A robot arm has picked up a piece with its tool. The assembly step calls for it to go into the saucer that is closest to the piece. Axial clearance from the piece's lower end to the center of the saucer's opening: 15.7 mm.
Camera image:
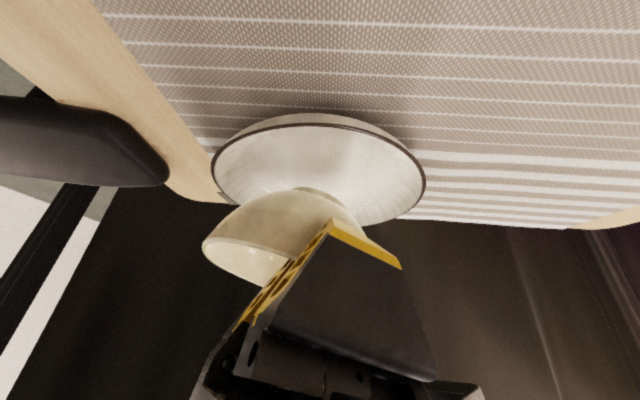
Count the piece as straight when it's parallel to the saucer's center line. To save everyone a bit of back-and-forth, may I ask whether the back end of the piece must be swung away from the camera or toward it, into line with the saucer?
Away
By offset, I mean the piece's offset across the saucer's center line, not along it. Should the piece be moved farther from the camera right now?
Yes
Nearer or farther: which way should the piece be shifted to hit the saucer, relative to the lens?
Farther
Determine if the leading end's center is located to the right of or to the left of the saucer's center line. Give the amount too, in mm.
Right, 0.6 mm
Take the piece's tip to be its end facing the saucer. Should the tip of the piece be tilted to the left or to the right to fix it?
The tip should be tilted to the left.
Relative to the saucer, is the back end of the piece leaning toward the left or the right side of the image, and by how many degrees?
Toward the left side, 13 degrees
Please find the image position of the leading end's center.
[316, 207]
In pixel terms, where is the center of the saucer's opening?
[316, 195]
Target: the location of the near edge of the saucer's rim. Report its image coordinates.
[323, 125]
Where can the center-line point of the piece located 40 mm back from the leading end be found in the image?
[300, 250]
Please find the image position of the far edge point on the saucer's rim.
[314, 225]
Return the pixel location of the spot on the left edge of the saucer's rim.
[221, 185]
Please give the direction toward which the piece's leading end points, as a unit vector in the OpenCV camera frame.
[0.30, -0.79, 0.53]
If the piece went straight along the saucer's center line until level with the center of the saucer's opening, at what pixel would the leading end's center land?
[318, 191]
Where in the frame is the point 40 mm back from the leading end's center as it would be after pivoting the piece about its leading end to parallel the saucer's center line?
[311, 254]
